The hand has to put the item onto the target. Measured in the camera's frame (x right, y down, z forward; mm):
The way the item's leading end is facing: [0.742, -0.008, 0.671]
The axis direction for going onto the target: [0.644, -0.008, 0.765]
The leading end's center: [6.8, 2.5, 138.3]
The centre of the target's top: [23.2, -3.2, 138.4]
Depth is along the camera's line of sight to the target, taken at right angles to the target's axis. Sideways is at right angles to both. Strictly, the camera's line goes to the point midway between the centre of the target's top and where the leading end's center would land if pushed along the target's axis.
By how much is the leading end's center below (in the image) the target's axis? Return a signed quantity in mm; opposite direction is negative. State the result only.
5.5
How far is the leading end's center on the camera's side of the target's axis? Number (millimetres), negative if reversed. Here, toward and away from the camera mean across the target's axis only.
-12.5
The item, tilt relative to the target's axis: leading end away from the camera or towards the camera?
Towards
